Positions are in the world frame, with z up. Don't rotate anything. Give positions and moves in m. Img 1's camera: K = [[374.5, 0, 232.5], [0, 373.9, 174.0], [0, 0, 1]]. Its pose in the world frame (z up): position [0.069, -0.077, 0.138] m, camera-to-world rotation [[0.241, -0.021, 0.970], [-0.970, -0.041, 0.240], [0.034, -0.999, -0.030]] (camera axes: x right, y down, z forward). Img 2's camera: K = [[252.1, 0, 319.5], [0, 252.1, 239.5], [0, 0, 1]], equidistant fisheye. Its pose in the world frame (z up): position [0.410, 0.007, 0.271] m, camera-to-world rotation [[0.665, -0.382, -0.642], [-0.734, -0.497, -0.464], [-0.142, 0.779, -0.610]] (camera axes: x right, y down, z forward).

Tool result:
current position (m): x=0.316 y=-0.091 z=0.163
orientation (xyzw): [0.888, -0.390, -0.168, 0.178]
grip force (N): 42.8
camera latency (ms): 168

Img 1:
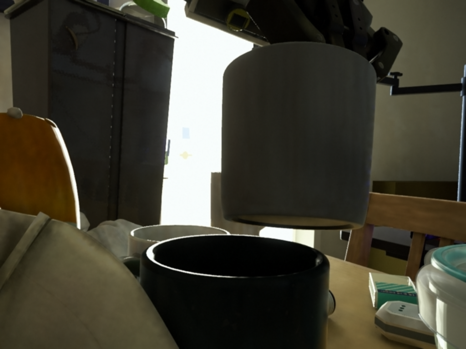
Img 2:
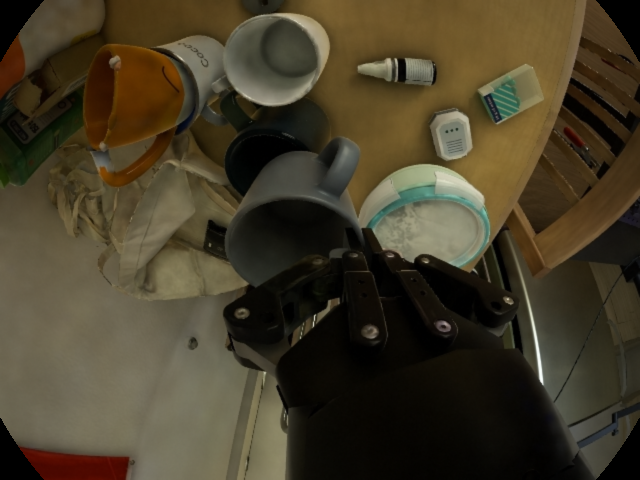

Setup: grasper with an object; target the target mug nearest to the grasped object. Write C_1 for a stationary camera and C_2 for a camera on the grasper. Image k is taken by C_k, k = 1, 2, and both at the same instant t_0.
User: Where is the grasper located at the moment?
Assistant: x=0.316 y=-0.091 z=0.163
